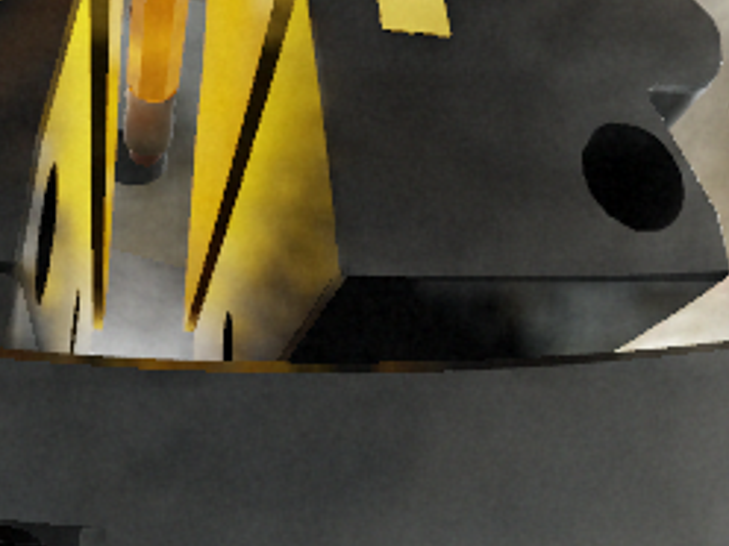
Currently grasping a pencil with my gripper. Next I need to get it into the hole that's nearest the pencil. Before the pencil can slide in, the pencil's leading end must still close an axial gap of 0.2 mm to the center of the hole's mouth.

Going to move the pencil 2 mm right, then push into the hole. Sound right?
Not yet. That move goes the wrong way. Tilt the pencil's back end 3.2° right and 2.6° away from the camera, pivoting on its leading end. Shift the pencil 2 mm left. Then slide it straight in.
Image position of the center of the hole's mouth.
(130, 156)
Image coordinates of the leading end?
(145, 154)
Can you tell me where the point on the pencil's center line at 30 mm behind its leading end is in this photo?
(159, 11)
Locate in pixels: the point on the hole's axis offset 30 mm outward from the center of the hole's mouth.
(153, 9)
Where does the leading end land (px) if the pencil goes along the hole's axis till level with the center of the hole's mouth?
(145, 155)
